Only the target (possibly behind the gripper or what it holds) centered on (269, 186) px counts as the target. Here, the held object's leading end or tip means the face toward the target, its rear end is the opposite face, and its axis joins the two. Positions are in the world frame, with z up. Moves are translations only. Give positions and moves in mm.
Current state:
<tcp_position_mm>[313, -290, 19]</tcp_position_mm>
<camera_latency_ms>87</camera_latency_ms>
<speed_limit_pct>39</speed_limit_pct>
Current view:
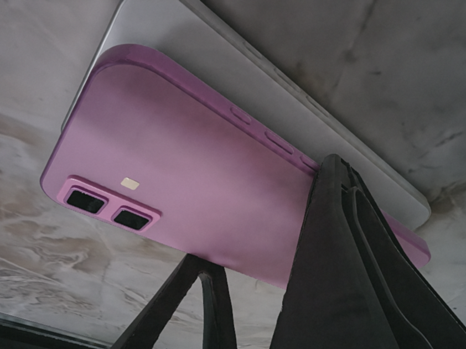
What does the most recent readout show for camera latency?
87 ms

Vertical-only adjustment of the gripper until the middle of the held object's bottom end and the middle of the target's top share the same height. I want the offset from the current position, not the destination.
[0, 0, -11]

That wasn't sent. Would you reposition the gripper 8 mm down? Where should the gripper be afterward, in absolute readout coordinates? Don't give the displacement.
[313, -290, 11]
